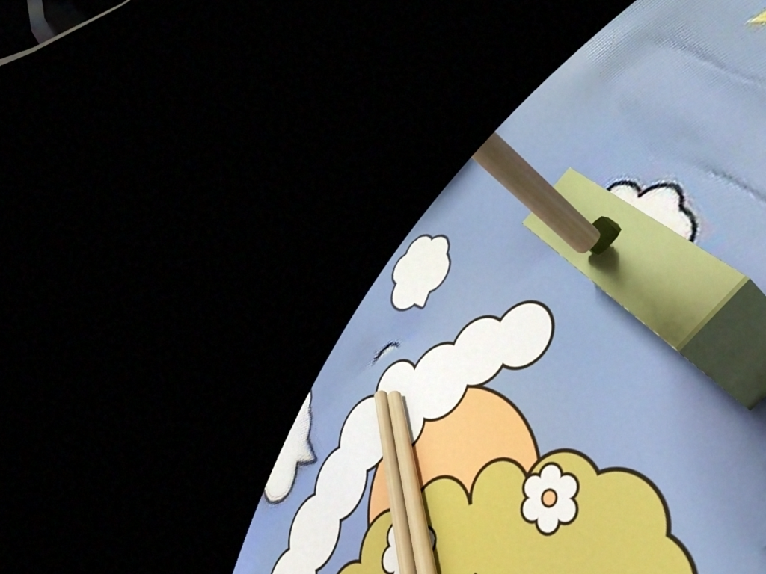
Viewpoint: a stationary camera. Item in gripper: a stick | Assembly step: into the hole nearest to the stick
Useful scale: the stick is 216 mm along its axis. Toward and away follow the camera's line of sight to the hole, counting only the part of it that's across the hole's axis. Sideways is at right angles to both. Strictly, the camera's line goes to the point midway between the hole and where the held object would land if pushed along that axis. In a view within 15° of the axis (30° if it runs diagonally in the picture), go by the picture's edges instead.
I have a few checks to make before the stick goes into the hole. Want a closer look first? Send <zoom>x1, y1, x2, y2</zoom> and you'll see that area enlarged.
<zoom>510, 150, 670, 310</zoom>
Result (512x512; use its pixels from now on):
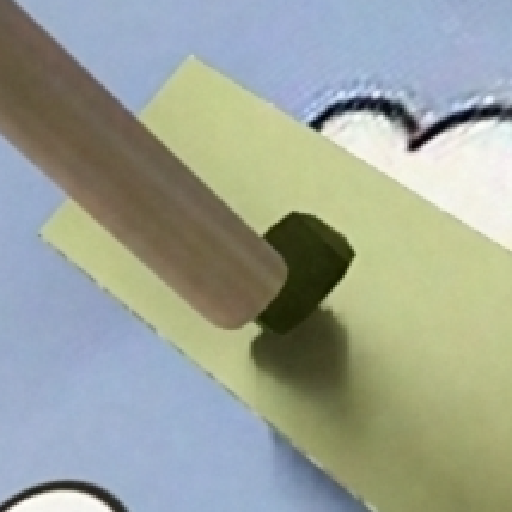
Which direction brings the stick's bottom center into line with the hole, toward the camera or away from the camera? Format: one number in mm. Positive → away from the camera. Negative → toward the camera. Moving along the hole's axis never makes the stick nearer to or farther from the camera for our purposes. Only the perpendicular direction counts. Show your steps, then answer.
Bottom at (244, 290), hole at (288, 271)
Gap along the axis ≈ 5.8 mm
Pushed straight in, it lands at (288, 329)
Its miss has a component of 40.8 px toward the camera
Scale that way ≈ 10.62 px/mm
Offset = 40.8 / 10.62 = 3.8 mm
=> +3.8
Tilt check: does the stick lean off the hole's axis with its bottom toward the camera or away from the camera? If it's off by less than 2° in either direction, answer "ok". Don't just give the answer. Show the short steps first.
If it were straight, the stick would be seen about 44° from end-on
It's seen about 47° from end-on
Its top leans 47 - 44 = 3° away from the camera, so its bottom points toward the camera
=> Toward
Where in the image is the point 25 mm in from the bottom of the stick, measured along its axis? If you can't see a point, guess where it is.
(26, 87)
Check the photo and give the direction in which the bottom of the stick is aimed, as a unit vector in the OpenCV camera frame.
[0.71, 0.47, 0.53]
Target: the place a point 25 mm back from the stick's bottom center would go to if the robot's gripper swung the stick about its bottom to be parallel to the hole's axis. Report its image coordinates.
(32, 103)
